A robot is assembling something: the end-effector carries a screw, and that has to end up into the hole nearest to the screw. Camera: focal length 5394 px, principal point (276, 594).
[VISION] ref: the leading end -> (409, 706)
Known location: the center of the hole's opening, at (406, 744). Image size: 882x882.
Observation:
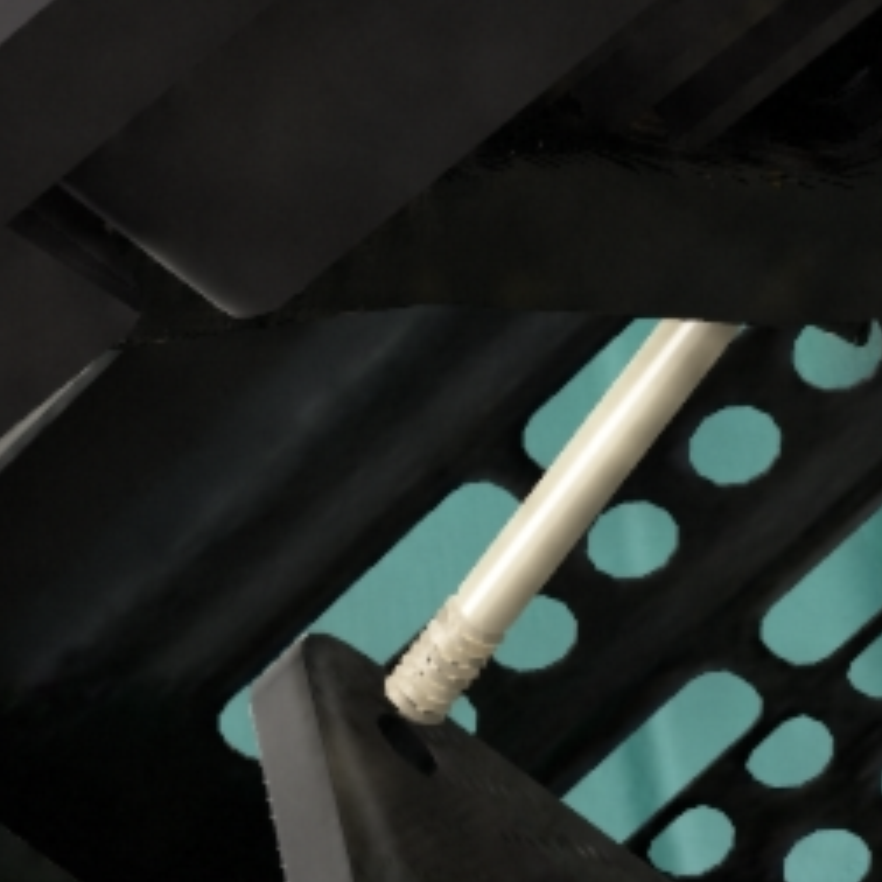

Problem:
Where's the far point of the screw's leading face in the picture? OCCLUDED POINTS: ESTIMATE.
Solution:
(421, 694)

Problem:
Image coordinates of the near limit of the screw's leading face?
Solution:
(397, 719)

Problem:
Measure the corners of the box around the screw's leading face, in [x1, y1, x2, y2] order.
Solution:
[379, 681, 439, 732]

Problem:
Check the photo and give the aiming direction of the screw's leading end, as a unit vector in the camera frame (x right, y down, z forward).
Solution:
[-0.52, 0.71, 0.48]

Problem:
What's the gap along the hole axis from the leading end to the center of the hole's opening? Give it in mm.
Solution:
3 mm

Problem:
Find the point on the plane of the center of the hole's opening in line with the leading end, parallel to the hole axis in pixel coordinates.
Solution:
(370, 743)

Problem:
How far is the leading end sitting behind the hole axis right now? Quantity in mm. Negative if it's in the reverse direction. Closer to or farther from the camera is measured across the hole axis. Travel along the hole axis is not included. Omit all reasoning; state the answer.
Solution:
-4

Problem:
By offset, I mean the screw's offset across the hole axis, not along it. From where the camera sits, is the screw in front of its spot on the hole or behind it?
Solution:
in front

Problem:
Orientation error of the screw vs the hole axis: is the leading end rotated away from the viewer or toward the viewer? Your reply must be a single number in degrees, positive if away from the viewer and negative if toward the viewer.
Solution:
12

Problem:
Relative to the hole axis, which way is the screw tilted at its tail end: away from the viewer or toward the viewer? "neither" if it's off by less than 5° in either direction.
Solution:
toward

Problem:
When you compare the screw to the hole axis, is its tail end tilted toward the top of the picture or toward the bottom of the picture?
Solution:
up

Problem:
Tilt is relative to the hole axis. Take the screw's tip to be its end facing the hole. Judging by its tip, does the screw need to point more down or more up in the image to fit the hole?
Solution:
up

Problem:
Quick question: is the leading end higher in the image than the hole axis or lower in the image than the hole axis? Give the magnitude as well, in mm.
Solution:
higher, 1 mm

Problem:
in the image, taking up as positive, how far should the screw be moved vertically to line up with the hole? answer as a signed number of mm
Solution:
-1 mm
